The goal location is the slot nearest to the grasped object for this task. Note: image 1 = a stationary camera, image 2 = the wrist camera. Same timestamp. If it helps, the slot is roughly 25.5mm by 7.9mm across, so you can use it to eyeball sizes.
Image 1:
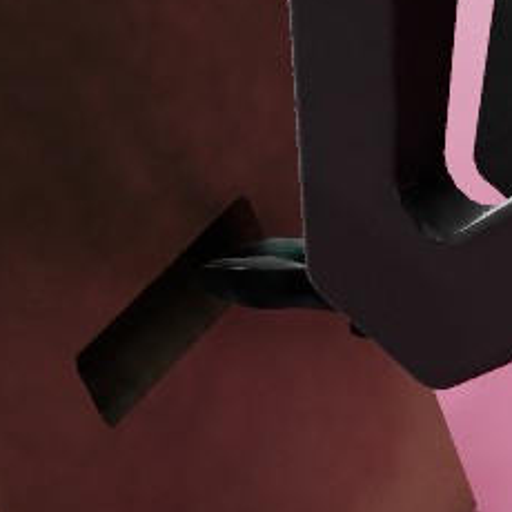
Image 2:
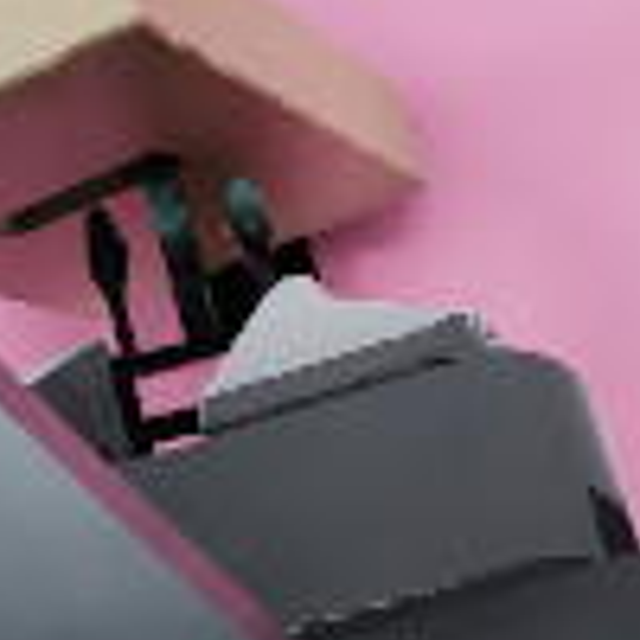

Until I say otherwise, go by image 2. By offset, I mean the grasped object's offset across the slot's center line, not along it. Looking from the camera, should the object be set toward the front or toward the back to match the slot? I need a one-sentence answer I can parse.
It should be set toward the back.
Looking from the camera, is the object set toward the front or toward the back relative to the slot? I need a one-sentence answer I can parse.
It is set toward the front.
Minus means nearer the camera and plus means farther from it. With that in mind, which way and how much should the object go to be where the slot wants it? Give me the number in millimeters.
+2.7 mm
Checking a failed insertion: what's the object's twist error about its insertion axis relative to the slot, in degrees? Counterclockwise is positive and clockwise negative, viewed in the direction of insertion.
-24°
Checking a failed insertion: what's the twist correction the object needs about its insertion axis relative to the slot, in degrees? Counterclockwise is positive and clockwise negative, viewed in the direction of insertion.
24°
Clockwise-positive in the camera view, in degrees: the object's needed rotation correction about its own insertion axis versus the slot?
-24°
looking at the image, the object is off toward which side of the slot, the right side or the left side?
the right side
